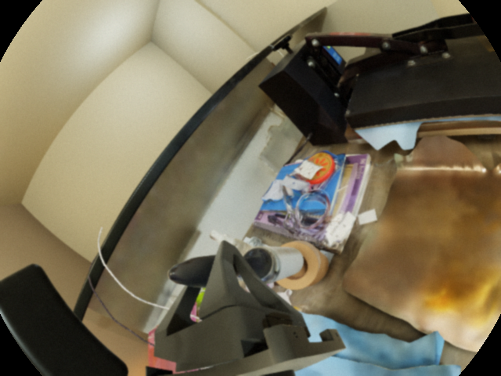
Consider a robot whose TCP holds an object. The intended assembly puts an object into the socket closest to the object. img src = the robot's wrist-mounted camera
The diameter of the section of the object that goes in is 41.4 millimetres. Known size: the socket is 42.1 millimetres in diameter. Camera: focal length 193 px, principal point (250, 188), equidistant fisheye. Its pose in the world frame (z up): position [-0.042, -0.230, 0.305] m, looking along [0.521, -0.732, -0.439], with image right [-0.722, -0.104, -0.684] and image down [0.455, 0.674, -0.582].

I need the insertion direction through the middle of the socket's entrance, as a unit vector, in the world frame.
[0.25, -0.55, -0.79]
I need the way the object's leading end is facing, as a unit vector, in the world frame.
[0.22, -0.46, -0.86]
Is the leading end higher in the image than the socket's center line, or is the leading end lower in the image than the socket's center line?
Higher
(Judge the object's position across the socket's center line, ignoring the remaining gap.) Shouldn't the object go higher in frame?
No
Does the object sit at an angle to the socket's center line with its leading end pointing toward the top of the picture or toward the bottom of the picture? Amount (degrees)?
Down, 6°
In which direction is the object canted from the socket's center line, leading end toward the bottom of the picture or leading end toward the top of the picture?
Down
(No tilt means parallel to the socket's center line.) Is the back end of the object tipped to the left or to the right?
left
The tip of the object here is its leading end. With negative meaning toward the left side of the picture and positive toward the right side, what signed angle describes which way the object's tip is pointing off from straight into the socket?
+4°
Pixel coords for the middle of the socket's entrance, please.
(293, 266)
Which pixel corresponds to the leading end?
(289, 261)
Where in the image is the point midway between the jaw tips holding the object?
(217, 252)
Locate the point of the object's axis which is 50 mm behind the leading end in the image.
(277, 263)
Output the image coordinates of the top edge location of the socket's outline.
(293, 252)
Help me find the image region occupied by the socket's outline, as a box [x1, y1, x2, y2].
[279, 252, 307, 279]
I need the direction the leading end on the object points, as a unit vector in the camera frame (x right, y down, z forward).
[0.48, 0.29, 0.83]
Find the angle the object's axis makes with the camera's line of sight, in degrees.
17°
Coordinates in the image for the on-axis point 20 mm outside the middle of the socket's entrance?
(290, 269)
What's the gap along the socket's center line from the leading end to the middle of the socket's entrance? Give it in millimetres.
Unclear from this far: probably 0 to 14 mm. A closer look would help.
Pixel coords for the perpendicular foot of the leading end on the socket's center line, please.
(292, 267)
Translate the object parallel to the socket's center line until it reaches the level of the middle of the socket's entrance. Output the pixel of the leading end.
(291, 260)
